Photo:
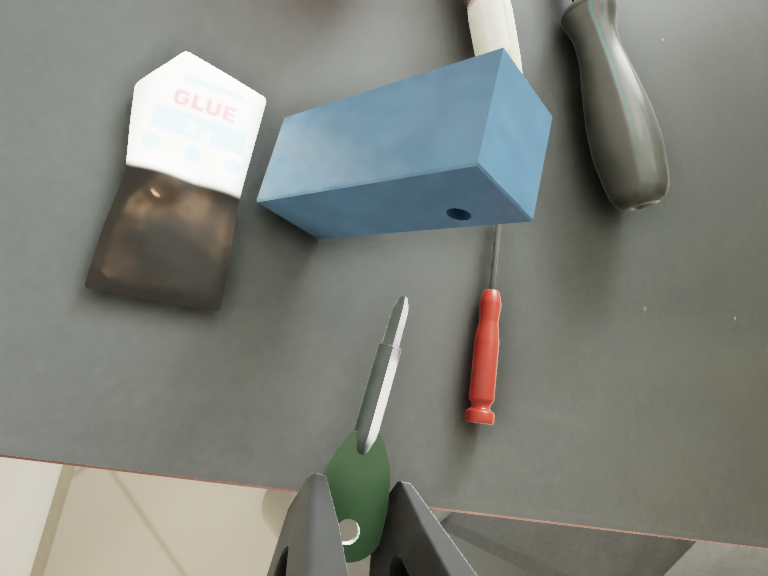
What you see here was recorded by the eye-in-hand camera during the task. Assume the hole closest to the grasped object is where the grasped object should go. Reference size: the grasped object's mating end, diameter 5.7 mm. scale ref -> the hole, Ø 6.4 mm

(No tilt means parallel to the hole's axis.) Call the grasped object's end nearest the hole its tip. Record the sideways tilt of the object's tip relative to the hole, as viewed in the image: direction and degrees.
Right, 2°
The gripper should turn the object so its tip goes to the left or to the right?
So the tip goes to the left.
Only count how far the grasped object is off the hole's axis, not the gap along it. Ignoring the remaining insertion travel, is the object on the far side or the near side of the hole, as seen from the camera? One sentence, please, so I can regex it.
It is on the far side.
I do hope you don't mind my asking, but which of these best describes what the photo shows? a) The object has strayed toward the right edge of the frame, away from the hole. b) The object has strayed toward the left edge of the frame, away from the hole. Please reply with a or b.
b
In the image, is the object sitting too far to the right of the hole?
No
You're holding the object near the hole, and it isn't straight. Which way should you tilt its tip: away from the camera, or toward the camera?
away
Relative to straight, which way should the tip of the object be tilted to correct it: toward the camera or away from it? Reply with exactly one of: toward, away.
away
